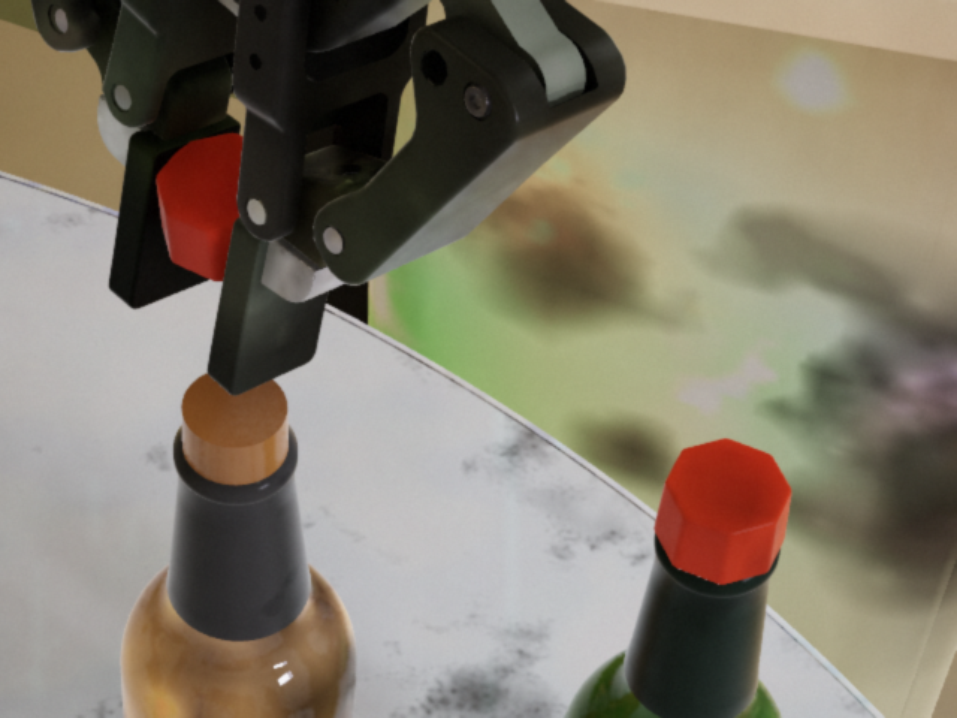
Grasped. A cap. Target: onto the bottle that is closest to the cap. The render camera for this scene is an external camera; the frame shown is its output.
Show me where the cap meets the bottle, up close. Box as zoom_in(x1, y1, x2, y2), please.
zoom_in(0, 40, 500, 540)
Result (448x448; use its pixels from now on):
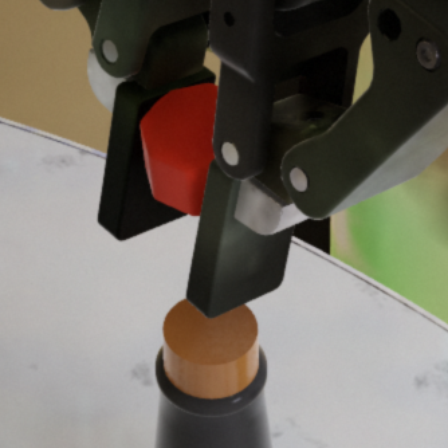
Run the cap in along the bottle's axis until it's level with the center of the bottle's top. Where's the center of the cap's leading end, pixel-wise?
(206, 288)
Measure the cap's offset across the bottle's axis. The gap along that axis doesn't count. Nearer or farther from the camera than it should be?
farther
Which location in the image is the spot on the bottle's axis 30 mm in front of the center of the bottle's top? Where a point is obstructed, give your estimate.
(209, 230)
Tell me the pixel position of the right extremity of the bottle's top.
(259, 328)
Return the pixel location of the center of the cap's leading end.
(205, 170)
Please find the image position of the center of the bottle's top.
(210, 328)
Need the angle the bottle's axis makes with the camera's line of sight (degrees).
41
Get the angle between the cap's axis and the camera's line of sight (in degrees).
41
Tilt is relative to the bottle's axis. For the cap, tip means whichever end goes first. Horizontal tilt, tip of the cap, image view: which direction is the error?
Right
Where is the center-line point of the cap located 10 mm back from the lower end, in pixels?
(200, 137)
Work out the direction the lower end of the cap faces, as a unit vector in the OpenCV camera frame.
[0.02, 0.61, 0.79]
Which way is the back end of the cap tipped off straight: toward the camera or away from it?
The back end is tipped toward the camera.
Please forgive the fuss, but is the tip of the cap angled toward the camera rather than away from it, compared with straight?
No
